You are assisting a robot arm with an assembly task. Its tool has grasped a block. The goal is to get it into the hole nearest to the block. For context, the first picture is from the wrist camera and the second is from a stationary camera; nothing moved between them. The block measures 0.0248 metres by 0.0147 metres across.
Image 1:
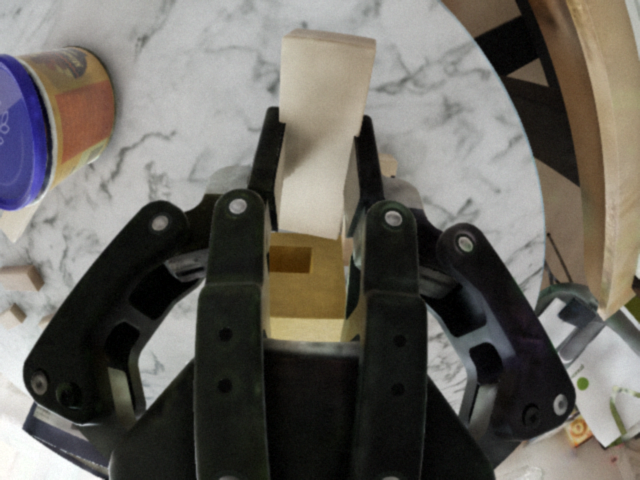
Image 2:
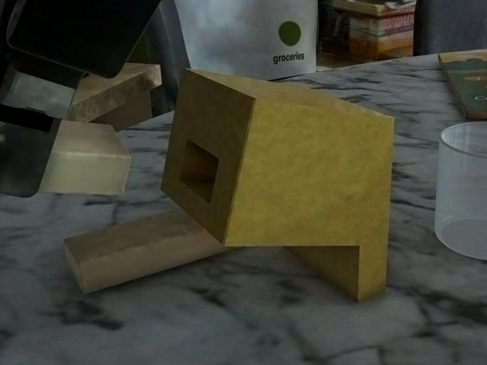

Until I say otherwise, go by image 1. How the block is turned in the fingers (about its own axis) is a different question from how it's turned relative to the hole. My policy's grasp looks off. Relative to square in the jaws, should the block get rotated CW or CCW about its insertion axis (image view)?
CCW
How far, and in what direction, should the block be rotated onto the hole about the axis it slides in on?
11 degrees counterclockwise
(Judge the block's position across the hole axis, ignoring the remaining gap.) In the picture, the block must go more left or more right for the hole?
More left
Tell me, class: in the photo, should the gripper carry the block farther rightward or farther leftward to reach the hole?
It should carry it farther leftward.
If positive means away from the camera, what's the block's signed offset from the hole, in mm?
+1.1 mm
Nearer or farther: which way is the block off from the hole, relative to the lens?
Farther
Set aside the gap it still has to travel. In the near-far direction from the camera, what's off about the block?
It's too far from the camera.
